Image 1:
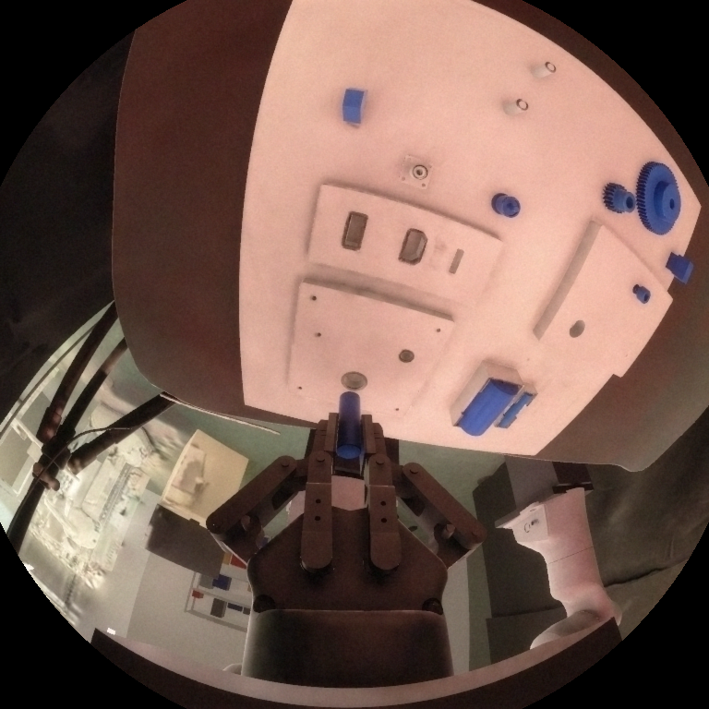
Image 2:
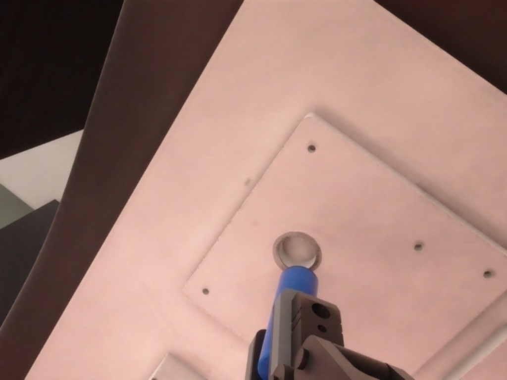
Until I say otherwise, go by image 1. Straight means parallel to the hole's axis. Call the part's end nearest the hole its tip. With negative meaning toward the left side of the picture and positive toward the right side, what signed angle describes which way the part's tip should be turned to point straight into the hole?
+4°
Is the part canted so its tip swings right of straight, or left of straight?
Left
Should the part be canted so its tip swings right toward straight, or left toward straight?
Right
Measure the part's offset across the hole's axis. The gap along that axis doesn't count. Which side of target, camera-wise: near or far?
Near.
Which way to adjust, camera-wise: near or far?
Far.
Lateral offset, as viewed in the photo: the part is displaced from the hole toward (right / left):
Left
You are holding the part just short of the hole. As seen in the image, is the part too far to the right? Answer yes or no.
No
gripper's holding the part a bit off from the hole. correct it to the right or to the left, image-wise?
to the right
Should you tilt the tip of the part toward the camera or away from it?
toward
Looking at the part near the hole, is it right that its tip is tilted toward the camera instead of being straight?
No
